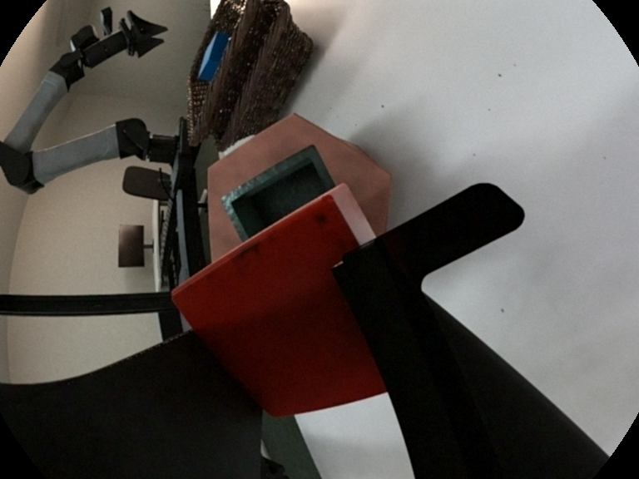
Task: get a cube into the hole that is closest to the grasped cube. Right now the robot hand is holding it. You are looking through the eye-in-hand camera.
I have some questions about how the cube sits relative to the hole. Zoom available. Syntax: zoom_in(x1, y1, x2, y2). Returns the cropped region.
zoom_in(150, 110, 510, 470)
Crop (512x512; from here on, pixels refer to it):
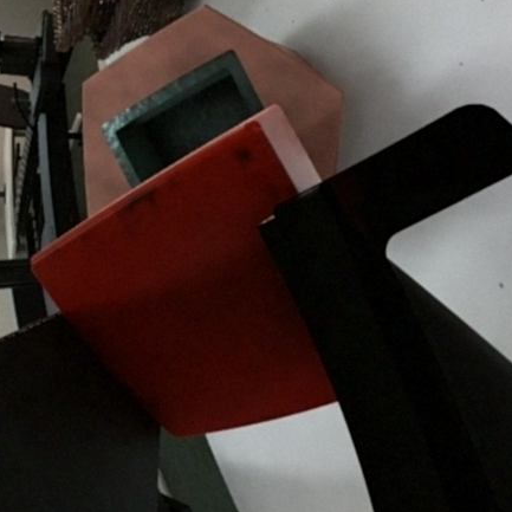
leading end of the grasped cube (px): (245, 224)
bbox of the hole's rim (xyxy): [114, 66, 291, 245]
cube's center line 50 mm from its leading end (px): (200, 335)
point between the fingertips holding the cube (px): (226, 251)
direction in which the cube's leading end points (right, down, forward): [0.16, -0.26, 0.95]
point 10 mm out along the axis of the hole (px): (190, 167)
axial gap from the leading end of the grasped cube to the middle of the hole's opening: 29.0 mm
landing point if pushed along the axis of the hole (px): (256, 194)

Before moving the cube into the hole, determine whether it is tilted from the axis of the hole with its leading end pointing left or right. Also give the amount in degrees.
right, 0.4°

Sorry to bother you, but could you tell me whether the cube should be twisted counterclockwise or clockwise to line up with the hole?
Clockwise

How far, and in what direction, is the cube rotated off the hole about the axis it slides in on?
3.7 degrees counterclockwise

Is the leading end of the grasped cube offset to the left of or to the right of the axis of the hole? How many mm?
right, 21.4 mm

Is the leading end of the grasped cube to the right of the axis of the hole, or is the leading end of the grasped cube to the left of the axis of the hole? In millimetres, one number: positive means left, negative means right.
-21.4

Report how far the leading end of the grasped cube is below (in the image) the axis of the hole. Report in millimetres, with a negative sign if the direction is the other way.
11.7

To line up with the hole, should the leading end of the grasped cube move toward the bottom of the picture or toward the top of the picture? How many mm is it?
up, 11.7 mm
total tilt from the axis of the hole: 0.5°
